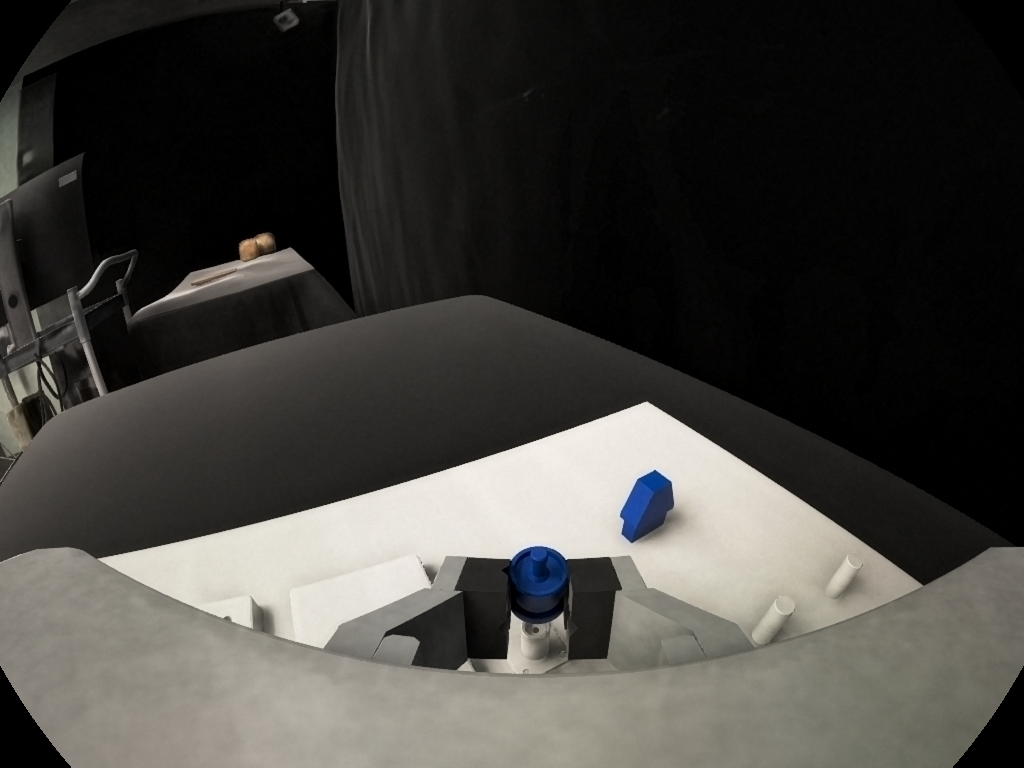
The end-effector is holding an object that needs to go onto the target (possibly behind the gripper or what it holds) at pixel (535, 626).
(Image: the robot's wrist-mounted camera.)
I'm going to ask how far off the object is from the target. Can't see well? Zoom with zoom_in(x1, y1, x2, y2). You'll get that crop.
zoom_in(440, 510, 600, 670)
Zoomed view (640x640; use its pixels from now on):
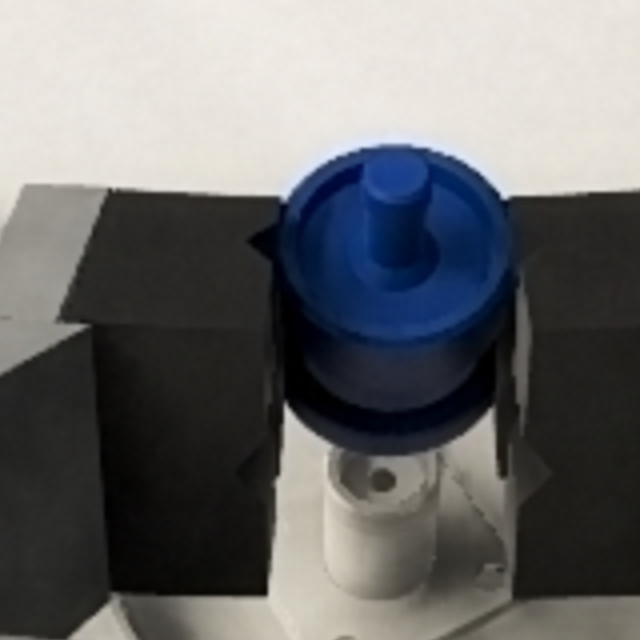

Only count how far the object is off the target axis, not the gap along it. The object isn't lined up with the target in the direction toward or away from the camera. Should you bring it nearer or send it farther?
Farther

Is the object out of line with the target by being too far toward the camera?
Yes
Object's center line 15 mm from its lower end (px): [395, 236]

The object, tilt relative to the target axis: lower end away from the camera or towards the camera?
Away

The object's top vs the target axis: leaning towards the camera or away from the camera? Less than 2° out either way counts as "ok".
Towards
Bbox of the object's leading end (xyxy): [271, 257, 507, 460]
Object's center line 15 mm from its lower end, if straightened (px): [394, 211]
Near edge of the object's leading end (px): [386, 460]
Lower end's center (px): [389, 355]
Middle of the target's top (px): [382, 466]
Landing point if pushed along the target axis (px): [385, 487]
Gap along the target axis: 17.9 mm
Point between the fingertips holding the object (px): [391, 286]

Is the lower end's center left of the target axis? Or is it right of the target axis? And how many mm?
0.2 mm right
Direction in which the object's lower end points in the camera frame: [0.03, 0.84, 0.55]
